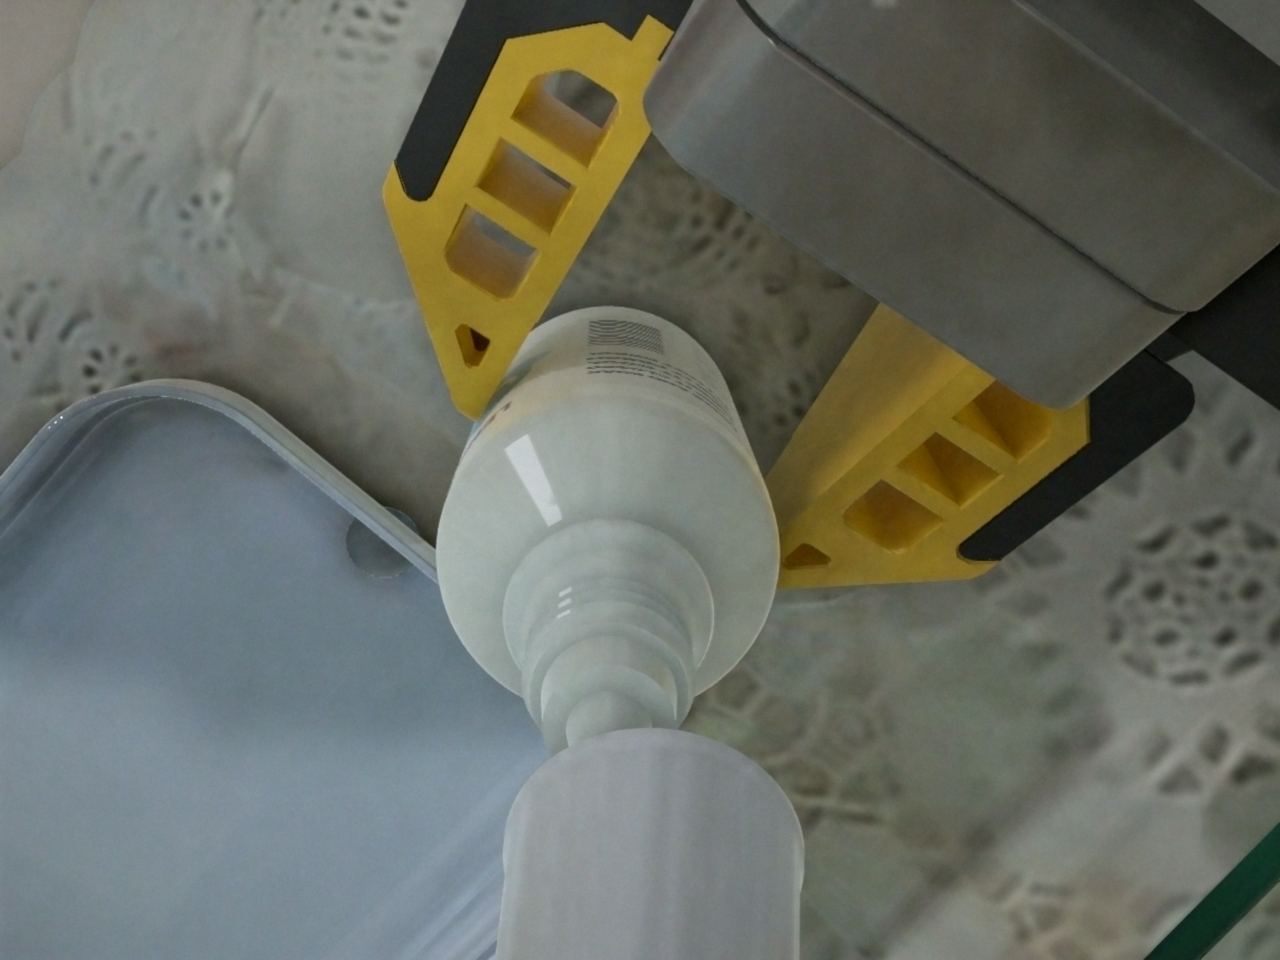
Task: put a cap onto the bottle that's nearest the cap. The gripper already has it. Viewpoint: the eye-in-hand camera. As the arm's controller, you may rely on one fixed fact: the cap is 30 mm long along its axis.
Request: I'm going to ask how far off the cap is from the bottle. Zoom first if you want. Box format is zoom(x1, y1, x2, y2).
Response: zoom(470, 450, 980, 960)
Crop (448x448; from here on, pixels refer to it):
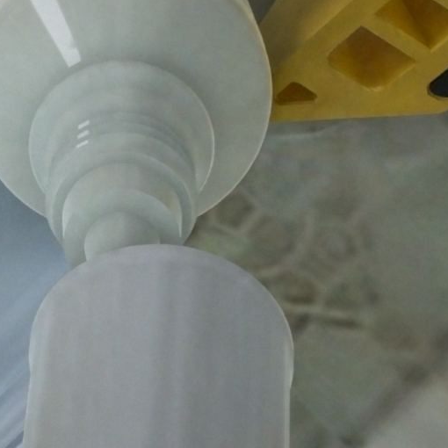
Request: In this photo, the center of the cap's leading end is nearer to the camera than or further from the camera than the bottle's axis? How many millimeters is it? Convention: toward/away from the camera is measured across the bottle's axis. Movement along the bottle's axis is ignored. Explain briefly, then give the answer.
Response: Leading end at (161, 351), bottle at (122, 272)
Gap along the axis ≈ 11.4 mm
Pushed straight on, it lands at (158, 289)
Its miss has a component of 17.2 px further from the camera
Scale that way ≈ 8.57 px/mm
Offset = 17.2 / 8.57 = 2.0 mm
So: 2.0 mm further
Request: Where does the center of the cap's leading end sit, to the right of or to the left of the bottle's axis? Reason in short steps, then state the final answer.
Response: Leading end at (161, 351), bottle at (122, 272)
Gap along the axis ≈ 11.4 mm
Pushed straight on, it lands at (158, 289)
Its miss has a component of 36.5 px to the right
Scale that way ≈ 9.63 px/mm
Offset = 36.5 / 9.63 = 3.8 mm
So: right
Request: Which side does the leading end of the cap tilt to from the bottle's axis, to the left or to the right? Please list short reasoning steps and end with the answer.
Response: Leading end at (161, 351)
10 mm back along its center line: (156, 427)
If it were straight, that would be at (164, 417)
The difference has a component of 7.4 px to the left
At about 11.6 px/mm, that's 7.4 / 11.6 = 0.6 mm
Its rear end leans asin(0.6 / 10) = 3° that way, so its leading end points to the right
So: right
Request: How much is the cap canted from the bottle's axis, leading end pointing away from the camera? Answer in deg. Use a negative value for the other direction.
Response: -6
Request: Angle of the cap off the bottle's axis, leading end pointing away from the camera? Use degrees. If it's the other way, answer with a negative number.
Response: -6
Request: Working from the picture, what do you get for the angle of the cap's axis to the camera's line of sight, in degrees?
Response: 39
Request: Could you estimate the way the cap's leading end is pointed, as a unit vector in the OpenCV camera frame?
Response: [0.05, -0.39, 0.92]
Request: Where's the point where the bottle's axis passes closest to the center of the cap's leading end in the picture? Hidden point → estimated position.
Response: (120, 333)
